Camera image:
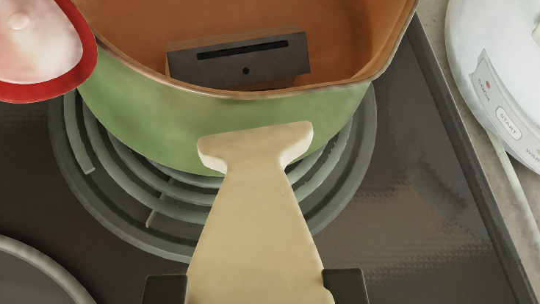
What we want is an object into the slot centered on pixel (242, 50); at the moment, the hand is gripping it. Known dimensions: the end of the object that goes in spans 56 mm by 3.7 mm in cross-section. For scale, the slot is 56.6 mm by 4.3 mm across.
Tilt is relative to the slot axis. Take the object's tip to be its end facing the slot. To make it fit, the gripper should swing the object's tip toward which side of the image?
Left

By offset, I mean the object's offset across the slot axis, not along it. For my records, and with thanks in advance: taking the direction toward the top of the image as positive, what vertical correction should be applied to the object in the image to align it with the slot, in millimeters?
+26.5 mm

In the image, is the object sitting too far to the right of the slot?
No

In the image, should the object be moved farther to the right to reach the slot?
Yes

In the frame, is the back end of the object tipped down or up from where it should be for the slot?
up
